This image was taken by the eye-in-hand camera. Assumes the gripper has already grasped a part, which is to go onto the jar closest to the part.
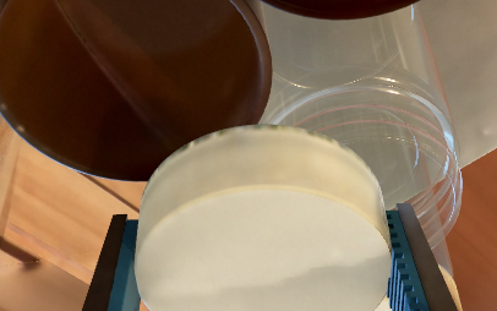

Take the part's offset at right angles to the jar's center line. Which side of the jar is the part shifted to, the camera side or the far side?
The camera side, 16.3 mm.

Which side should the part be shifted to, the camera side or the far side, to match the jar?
The far side, 16.3 mm.

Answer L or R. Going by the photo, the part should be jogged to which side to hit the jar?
R

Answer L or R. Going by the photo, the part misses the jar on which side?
L

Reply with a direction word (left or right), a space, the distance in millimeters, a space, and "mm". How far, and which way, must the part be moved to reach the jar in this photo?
right 25.8 mm
